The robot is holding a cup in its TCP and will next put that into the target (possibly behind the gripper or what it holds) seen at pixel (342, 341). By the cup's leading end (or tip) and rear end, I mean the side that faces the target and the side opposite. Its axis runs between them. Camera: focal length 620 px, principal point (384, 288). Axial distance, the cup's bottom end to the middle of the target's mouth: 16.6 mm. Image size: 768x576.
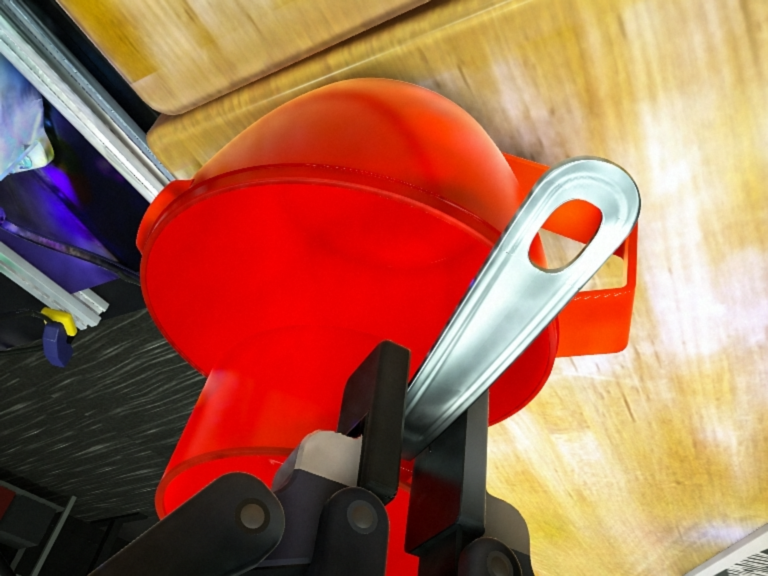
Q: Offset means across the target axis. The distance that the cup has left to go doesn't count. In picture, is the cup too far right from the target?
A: Yes
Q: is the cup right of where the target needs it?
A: yes
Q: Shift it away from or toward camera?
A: Toward
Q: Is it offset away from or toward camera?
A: Away
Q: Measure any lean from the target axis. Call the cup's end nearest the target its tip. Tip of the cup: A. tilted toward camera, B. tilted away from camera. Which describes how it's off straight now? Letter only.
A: B
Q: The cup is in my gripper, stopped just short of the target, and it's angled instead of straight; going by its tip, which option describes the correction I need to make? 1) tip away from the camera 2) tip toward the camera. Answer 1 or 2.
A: 2
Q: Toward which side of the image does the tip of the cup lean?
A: Left
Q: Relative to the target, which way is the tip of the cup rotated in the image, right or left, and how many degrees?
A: Left, 2 degrees
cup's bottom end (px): (336, 410)
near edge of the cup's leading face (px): (359, 326)
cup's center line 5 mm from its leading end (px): (333, 423)
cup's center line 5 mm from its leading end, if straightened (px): (333, 423)
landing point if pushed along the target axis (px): (347, 369)
